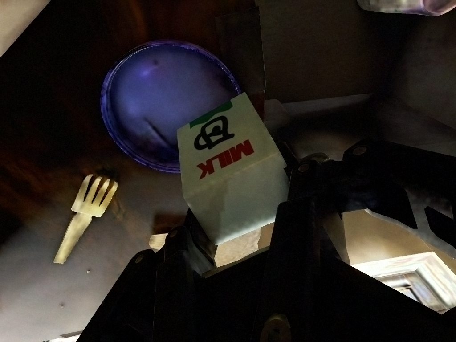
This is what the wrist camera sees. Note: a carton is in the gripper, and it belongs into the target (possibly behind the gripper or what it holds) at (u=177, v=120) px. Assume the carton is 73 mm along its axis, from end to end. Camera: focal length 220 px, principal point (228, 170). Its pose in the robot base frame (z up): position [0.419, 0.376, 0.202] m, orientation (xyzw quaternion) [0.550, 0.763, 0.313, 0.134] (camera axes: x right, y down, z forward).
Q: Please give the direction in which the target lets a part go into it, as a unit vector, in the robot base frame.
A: [0.00, 0.00, -1.00]
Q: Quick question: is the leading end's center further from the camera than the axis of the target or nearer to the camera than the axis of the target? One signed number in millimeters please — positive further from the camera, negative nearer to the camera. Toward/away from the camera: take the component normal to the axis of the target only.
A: 12
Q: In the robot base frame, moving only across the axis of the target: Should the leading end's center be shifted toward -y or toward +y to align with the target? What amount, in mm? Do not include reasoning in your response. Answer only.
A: -y, 36 mm
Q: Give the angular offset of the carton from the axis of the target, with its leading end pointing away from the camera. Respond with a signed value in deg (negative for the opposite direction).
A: -8.6
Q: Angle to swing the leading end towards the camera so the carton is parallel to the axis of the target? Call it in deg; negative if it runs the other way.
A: -8.6
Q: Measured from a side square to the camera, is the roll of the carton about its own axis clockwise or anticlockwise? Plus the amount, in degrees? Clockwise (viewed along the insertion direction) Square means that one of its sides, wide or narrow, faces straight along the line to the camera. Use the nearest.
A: anticlockwise, 12.8 degrees
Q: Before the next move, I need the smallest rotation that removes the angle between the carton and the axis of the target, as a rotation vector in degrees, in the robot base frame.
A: [6, -7, 0]
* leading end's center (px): (227, 135)
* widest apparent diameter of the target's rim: 142 px
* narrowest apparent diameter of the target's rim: 123 px
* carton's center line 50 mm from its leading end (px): (244, 191)
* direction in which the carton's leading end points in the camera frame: [-0.20, -0.73, 0.66]
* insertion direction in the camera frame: [-0.14, -0.62, 0.77]
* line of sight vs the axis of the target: 26.1 degrees
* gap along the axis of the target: 7 mm
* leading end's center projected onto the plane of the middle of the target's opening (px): (226, 130)
